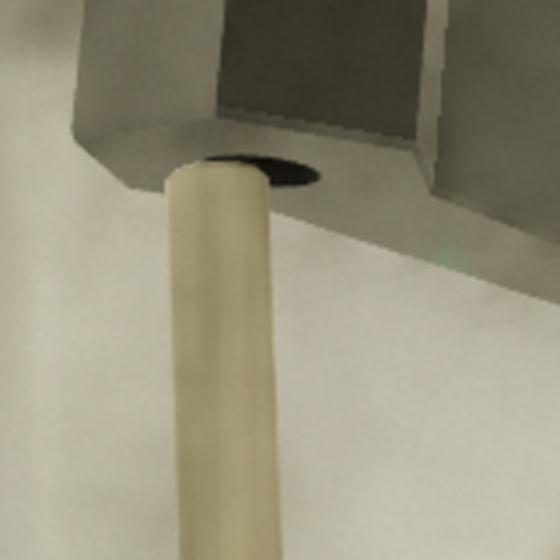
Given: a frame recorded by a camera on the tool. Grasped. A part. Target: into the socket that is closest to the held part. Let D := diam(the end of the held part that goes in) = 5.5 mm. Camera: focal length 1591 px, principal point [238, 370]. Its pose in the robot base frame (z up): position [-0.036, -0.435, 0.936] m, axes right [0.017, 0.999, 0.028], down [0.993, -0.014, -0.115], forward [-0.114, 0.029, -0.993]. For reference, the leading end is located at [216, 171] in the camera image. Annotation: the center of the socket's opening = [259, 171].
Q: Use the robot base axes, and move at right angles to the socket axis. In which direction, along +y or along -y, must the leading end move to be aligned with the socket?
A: +y
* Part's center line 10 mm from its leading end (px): [222, 357]
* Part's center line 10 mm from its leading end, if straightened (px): [198, 356]
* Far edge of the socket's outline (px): [256, 186]
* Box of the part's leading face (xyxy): [165, 158, 268, 183]
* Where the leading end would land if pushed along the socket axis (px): [220, 128]
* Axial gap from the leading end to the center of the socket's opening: 2.4 mm

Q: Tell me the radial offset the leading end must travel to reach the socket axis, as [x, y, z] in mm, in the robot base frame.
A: [0.3, 2.4, -8.7]

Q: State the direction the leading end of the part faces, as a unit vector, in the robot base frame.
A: [-1.00, -0.02, 0.00]

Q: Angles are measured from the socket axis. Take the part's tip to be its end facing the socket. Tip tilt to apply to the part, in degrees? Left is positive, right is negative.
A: -7°
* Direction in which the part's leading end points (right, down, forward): [-0.04, -0.99, 0.11]
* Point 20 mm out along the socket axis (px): [227, 509]
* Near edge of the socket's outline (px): [261, 156]

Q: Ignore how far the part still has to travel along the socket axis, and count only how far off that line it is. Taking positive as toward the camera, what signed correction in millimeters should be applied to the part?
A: -8.7 mm

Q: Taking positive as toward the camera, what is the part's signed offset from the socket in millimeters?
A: +8.7 mm
